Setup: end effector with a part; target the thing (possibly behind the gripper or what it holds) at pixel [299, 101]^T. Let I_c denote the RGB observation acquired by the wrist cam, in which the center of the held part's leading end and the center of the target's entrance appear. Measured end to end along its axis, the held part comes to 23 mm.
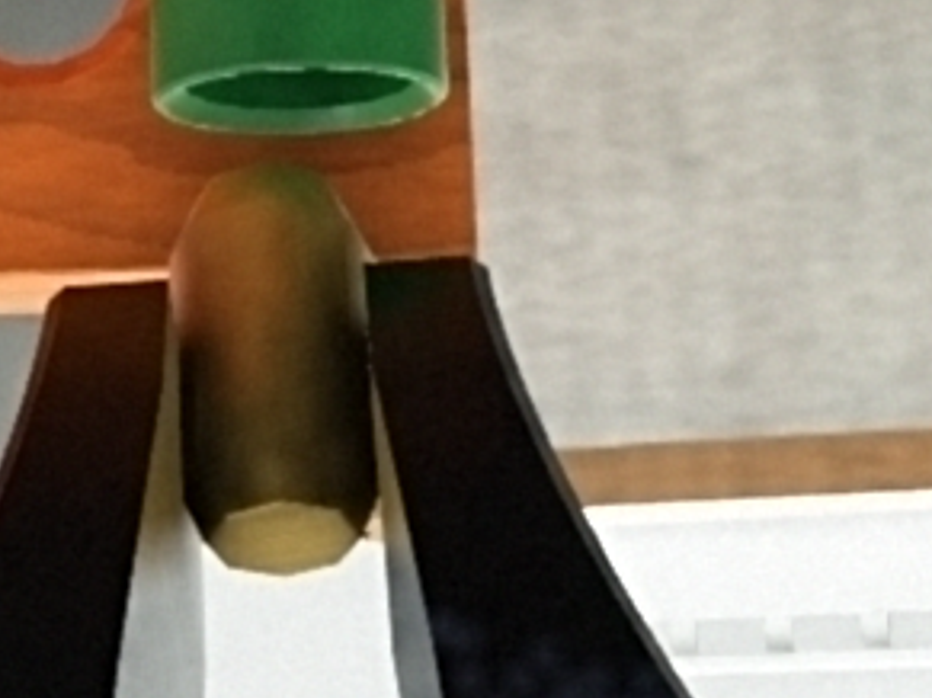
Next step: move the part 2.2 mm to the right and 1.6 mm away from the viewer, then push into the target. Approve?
No. Tilt the part's back end 24 deg away from the viewer, pivoting on its leading end. Then make that move, and guide it straight in.

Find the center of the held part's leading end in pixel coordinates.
(266, 201)

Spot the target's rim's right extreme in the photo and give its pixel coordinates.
(426, 97)

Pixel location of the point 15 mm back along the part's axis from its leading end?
(277, 417)

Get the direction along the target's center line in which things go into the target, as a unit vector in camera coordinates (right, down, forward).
[-0.02, -0.97, 0.24]

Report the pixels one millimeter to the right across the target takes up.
16.4

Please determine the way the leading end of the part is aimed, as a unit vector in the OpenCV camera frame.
[-0.02, -0.79, 0.61]

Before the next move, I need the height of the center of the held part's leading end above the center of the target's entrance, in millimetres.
6.5

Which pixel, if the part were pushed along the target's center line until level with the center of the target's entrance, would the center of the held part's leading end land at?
(263, 96)
